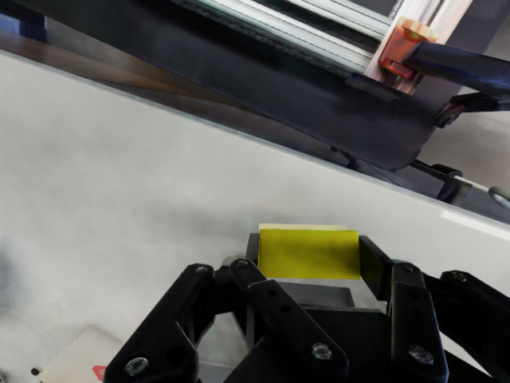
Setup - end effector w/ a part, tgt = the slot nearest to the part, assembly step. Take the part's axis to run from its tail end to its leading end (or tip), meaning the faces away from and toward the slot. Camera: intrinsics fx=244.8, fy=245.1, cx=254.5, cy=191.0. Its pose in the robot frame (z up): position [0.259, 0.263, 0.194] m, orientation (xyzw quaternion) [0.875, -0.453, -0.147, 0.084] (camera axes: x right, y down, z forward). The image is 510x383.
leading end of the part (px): (305, 271)
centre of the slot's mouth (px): (305, 298)
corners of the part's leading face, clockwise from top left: (258, 264), (344, 266), (361, 280), (258, 277)
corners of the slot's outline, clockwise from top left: (262, 280), (349, 287), (359, 321), (255, 309)
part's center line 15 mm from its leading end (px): (305, 248)
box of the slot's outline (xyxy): [255, 280, 359, 321]
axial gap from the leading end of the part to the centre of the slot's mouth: 19 mm
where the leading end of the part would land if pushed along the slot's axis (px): (304, 296)
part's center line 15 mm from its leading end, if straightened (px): (305, 251)

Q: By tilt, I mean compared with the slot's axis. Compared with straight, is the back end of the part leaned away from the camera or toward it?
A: Away from the camera

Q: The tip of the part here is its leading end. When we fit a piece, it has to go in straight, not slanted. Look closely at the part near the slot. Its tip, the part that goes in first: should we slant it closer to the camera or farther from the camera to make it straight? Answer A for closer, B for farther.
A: B

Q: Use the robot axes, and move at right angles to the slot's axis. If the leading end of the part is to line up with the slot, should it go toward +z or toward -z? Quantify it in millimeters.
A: +z, 2 mm

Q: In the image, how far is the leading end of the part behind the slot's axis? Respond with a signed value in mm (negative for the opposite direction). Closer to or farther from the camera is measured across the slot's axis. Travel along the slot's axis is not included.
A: 2

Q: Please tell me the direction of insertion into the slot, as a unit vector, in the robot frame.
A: [-0.81, -0.58, 0.00]

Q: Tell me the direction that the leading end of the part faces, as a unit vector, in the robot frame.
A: [-0.78, -0.56, 0.30]

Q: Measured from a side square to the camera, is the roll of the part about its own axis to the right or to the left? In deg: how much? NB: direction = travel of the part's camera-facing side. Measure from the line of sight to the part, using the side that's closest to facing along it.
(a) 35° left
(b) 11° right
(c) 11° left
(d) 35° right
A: b

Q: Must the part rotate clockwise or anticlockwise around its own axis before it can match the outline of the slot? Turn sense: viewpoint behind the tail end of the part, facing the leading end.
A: clockwise

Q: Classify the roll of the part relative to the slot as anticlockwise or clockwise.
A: anticlockwise

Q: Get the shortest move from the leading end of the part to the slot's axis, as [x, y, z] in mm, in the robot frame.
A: [0.3, -0.4, 2.1]
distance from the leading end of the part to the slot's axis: 2 mm
